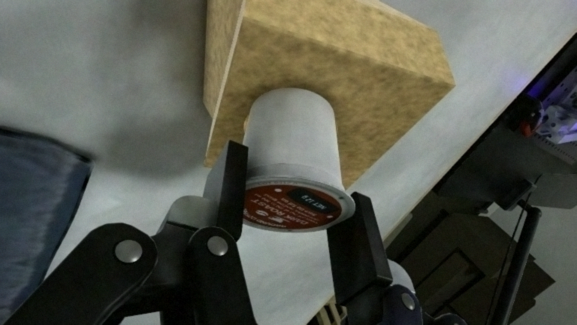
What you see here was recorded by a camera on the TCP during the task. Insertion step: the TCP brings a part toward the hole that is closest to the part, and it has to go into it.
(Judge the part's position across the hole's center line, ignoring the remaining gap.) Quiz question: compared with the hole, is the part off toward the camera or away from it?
Toward it
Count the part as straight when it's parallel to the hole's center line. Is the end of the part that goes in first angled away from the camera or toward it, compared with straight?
toward
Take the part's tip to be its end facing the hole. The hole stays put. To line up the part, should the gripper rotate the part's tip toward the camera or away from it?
Rotate the tip 2° away from the camera.
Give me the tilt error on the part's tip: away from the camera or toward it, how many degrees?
Toward the camera, 2°
